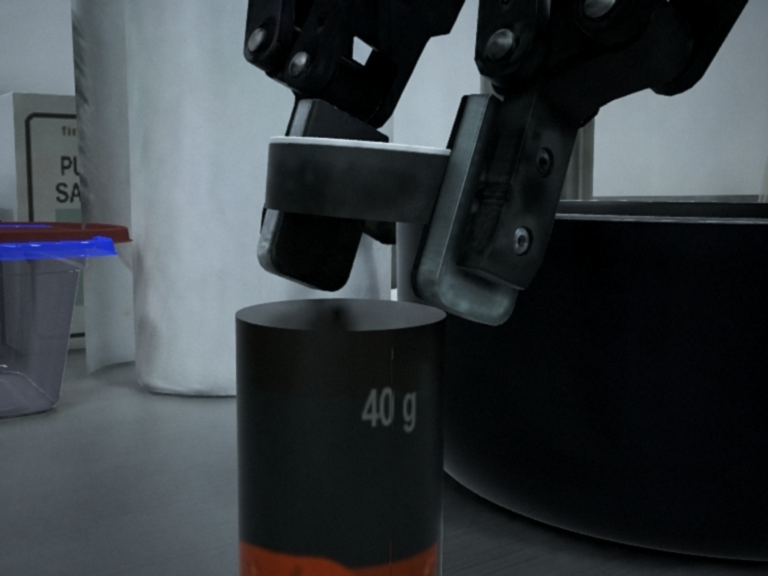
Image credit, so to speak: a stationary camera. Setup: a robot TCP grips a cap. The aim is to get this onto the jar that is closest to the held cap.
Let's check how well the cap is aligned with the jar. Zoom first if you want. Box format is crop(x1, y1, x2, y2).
crop(140, 30, 610, 500)
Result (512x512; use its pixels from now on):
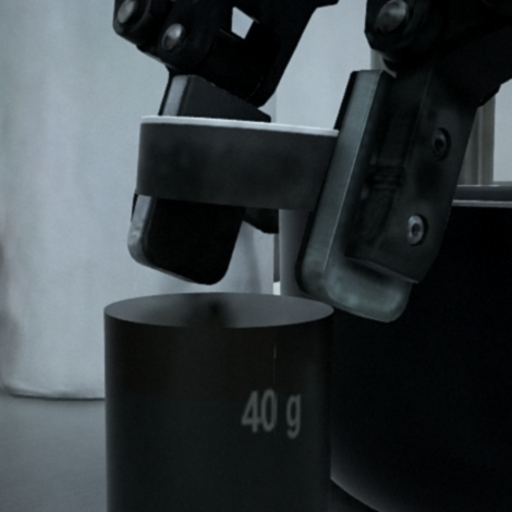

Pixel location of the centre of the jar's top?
[219, 306]

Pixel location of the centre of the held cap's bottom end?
[252, 202]

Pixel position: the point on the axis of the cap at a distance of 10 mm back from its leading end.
[257, 144]

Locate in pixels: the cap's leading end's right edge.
[368, 212]

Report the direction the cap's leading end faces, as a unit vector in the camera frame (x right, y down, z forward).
[-0.08, 0.99, 0.11]

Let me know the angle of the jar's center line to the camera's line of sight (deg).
82°

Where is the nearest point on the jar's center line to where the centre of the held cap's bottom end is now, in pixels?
[219, 202]

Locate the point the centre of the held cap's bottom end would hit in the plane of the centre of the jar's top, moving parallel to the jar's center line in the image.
[252, 307]

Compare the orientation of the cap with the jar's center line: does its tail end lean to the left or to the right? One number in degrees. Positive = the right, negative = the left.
+4

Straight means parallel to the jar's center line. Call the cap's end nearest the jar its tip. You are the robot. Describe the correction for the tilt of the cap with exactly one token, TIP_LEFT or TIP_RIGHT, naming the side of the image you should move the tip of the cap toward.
TIP_RIGHT

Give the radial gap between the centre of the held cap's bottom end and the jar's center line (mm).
5.9 mm
